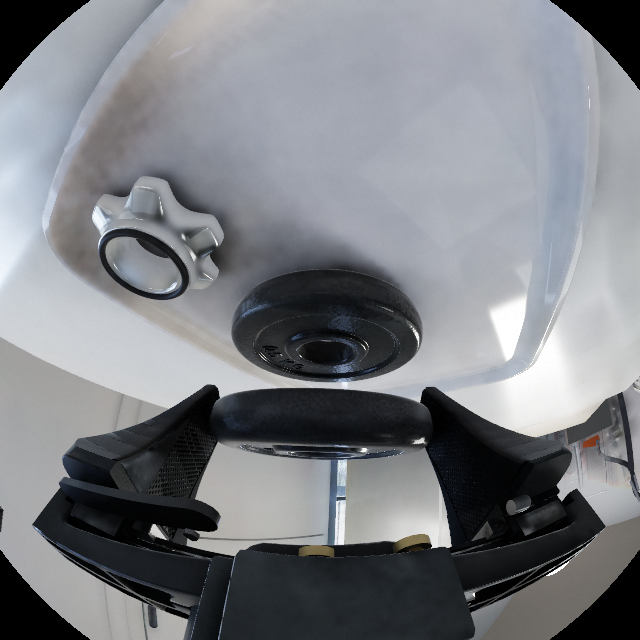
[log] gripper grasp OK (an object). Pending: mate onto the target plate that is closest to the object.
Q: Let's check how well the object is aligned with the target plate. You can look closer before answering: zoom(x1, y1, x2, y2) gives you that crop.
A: zoom(150, 200, 510, 560)
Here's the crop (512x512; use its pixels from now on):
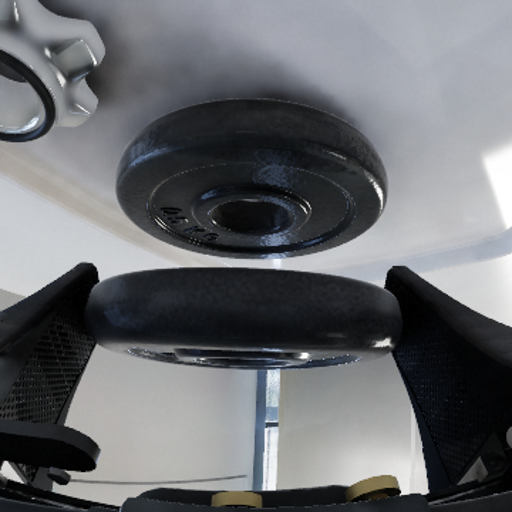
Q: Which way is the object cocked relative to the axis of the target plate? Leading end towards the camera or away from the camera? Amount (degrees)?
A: Away, 1°
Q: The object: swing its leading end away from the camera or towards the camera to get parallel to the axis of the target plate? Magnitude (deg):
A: Towards, 1°
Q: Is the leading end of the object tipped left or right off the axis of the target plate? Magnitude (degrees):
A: 0°
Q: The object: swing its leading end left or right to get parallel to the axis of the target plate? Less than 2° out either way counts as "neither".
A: neither
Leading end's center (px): (243, 311)
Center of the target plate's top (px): (249, 221)
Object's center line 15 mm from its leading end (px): (242, 358)
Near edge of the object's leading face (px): (245, 263)
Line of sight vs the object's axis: 78°
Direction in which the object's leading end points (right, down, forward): [0.04, -0.84, 0.54]
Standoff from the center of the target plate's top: 31 mm
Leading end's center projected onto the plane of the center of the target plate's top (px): (247, 220)
